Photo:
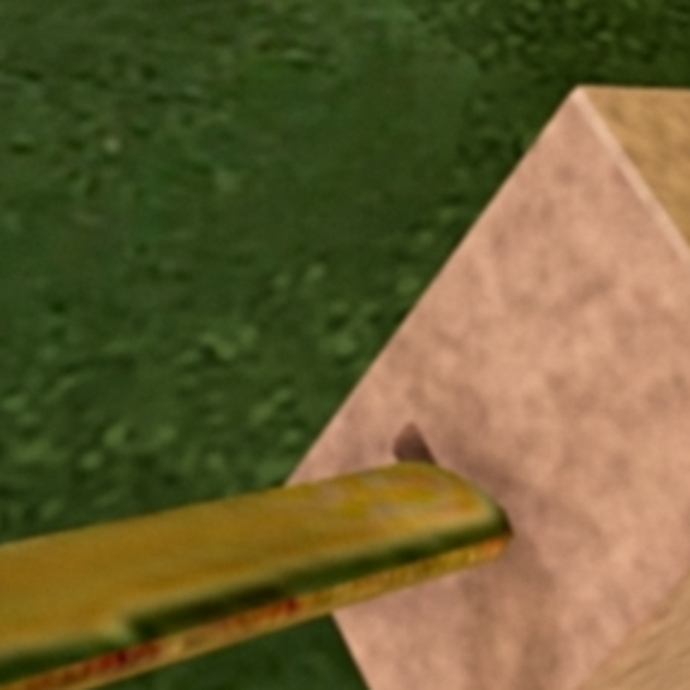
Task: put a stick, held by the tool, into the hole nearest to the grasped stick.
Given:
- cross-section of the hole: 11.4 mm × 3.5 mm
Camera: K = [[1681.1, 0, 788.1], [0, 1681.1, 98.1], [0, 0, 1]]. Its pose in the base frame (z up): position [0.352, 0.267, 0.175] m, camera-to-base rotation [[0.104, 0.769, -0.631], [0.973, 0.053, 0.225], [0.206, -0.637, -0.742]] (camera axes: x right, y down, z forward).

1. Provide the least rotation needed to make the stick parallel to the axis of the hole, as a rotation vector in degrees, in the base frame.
[12, 2, -7]
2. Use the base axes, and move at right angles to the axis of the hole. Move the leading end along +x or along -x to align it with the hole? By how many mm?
-x, 3 mm
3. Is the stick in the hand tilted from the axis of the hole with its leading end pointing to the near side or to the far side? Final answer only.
far side
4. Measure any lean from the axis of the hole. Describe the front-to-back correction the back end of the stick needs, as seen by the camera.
Leaning away from the camera
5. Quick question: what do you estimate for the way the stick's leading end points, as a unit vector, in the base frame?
[-0.48, 0.62, -0.62]
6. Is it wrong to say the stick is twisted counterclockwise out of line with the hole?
No
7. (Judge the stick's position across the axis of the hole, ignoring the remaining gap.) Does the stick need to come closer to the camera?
No.
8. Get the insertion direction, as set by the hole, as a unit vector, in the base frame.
[-0.41, 0.78, -0.47]
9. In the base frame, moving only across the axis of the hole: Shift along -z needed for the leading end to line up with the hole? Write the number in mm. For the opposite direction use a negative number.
+6
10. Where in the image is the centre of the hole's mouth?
(435, 495)
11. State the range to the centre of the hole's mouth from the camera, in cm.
12.6 cm
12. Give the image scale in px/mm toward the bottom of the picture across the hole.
14.3
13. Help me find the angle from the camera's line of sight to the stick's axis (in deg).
36 degrees
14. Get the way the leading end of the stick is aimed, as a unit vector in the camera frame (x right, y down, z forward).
[0.42, 0.06, 0.90]
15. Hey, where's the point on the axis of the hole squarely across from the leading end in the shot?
(405, 501)
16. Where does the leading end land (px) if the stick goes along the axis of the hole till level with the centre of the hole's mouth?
(513, 494)
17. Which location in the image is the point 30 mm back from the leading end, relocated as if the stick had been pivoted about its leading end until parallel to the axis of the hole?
(53, 594)
